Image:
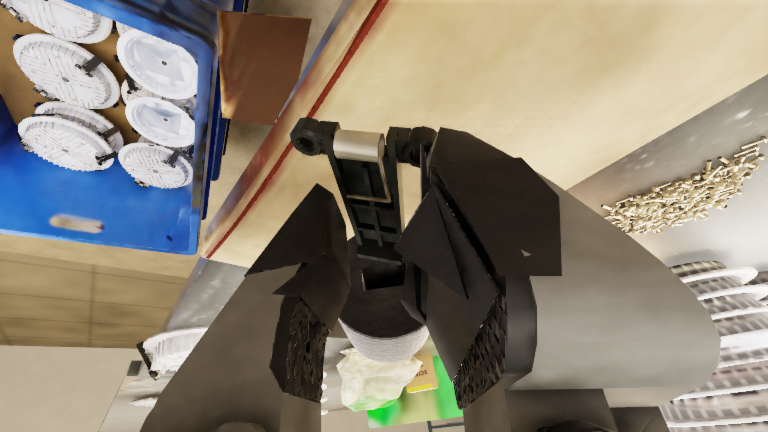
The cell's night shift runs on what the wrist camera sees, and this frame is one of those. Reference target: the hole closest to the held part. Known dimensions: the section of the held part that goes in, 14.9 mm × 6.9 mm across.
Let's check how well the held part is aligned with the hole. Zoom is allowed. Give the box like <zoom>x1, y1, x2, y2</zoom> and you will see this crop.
<zoom>250, 140, 460, 350</zoom>
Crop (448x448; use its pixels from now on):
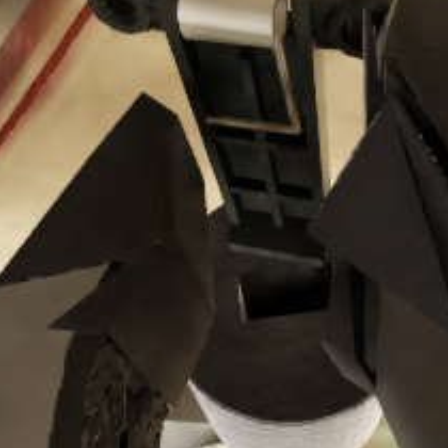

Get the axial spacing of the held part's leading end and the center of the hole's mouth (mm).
12

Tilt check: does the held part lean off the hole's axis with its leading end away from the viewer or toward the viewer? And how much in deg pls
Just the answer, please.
1° away

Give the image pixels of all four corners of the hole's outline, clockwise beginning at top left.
(237, 273), (333, 260), (342, 307), (241, 321)

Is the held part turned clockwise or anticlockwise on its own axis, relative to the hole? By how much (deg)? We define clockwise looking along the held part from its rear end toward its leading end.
21° clockwise

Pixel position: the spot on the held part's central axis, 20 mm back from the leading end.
(266, 166)

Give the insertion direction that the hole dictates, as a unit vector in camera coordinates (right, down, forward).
[0.03, 0.58, 0.81]

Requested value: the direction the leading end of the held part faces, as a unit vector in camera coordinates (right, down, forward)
[0.09, 0.56, 0.82]

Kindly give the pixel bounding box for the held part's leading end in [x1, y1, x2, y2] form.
[229, 211, 333, 267]

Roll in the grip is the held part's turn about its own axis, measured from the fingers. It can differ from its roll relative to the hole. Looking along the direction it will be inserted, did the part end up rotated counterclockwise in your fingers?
No

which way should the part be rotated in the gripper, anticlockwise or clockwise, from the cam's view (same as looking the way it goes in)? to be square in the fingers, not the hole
anticlockwise

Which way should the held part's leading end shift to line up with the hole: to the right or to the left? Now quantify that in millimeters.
1 mm right

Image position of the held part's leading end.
(281, 238)

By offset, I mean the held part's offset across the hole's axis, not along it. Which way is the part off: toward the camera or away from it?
Away from the camera, 3 mm.

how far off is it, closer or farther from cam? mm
farther, 3 mm

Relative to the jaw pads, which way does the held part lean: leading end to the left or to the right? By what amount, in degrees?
1° left
